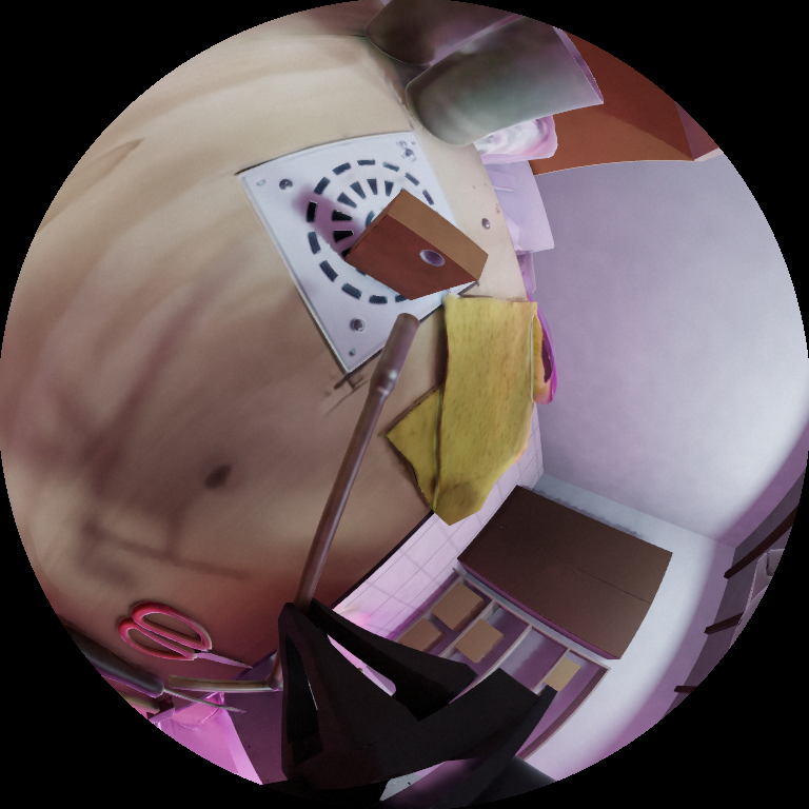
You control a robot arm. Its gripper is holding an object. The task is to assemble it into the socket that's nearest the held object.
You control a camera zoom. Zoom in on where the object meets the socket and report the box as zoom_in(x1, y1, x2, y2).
zoom_in(310, 240, 530, 460)
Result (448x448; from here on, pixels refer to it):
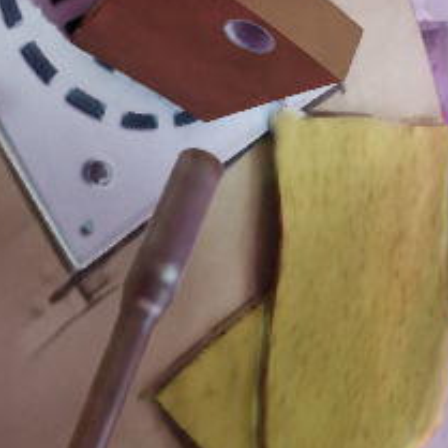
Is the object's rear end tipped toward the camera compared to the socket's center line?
Yes
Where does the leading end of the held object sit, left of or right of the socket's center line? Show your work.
Leading end at (202, 160), socket at (248, 36)
Gap along the axis ≈ 34.6 mm
Pushed straight in, it lands at (257, 40)
Its miss has a component of 9.8 px right
Scale that way ≈ 4.13 px/mm
Offset = 9.8 / 4.13 = 2.4 mm
=> Right
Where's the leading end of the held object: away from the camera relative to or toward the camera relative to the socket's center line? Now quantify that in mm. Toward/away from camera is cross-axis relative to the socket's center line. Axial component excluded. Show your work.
Leading end at (202, 160), socket at (248, 36)
Gap along the axis ≈ 34.6 mm
Pushed straight in, it lands at (257, 40)
Its miss has a component of 0.7 px away from the camera
Scale that way ≈ 2.07 px/mm
Offset = 0.7 / 2.07 = 0.3 mm
=> 0.3 mm away
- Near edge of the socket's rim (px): (254, 24)
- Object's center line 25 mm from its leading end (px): (162, 257)
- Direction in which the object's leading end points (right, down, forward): [0.35, -0.92, 0.19]
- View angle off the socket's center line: 58 degrees
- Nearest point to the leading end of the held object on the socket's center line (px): (193, 155)
